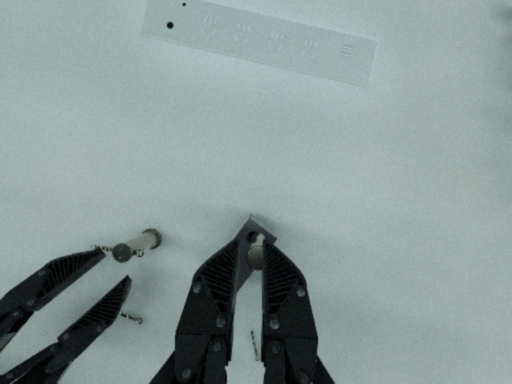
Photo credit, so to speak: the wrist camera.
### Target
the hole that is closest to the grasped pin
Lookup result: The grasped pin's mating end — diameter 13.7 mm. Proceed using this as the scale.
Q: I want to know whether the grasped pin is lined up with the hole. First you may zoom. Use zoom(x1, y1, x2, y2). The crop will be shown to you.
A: zoom(200, 180, 300, 280)
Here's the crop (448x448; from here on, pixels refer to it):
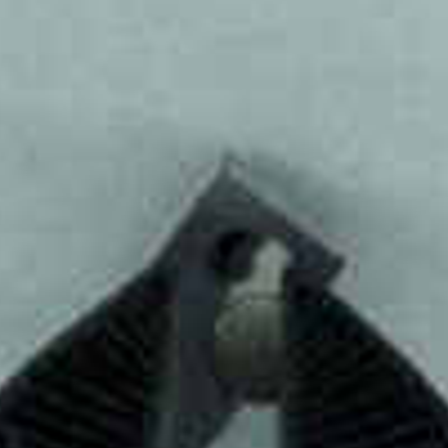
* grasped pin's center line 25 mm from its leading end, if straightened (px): (261, 293)
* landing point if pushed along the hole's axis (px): (260, 250)
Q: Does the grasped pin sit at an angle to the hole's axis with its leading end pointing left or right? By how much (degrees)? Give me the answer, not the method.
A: 0.1 degrees left
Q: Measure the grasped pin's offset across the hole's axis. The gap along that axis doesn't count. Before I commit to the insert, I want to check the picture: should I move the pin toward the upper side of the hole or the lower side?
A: Move it toward the lower side in the picture.
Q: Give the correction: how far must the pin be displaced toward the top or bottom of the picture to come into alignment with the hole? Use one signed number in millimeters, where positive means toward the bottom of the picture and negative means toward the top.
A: +2.4 mm
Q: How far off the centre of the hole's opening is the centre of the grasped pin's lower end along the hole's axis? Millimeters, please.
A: Hard to tell from nearly end-on: probably 0 to 17 mm. A look from the side would settle it.
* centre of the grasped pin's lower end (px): (260, 264)
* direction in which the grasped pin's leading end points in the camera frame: [0.00, -0.01, 1.00]
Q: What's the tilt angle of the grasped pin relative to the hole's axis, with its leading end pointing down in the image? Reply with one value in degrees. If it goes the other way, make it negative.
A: +0.4
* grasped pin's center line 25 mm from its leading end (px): (261, 292)
